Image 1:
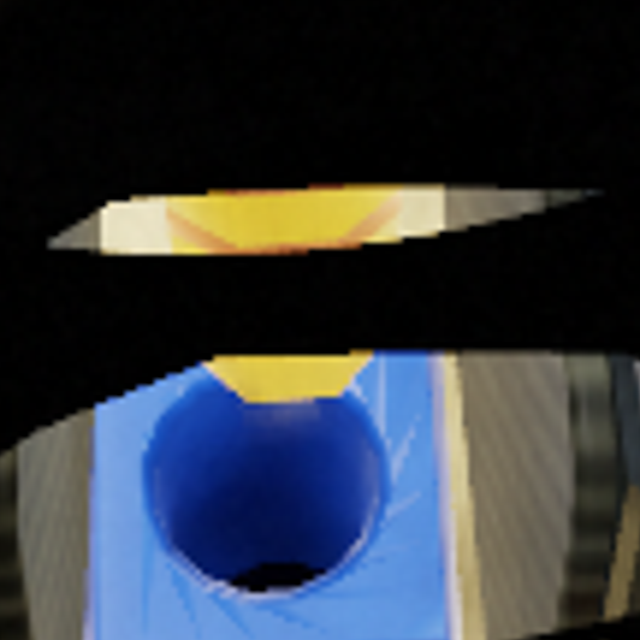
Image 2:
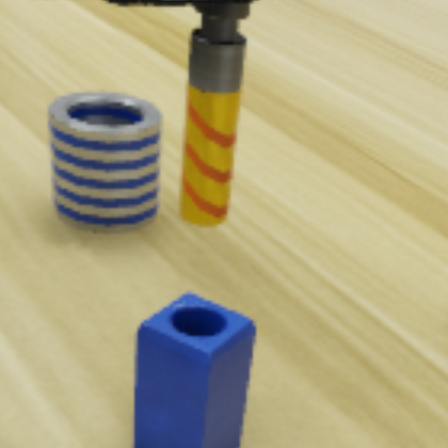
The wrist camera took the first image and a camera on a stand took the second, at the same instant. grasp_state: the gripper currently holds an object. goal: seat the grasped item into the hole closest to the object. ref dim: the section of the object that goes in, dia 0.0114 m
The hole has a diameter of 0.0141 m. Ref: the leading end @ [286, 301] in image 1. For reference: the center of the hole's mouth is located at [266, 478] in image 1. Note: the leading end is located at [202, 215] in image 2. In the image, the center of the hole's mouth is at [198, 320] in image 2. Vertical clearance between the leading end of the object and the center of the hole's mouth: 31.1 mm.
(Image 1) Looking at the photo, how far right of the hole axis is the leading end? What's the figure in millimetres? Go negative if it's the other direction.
2
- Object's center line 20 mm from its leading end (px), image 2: [210, 134]
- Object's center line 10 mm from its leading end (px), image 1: [283, 228]
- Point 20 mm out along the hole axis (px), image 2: [203, 254]
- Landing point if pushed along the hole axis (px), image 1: [295, 477]
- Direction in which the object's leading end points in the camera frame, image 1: [-0.03, 0.52, 0.85]
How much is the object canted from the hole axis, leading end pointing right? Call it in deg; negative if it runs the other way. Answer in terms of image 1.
0
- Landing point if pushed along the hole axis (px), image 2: [194, 323]
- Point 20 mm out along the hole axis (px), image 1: [257, 372]
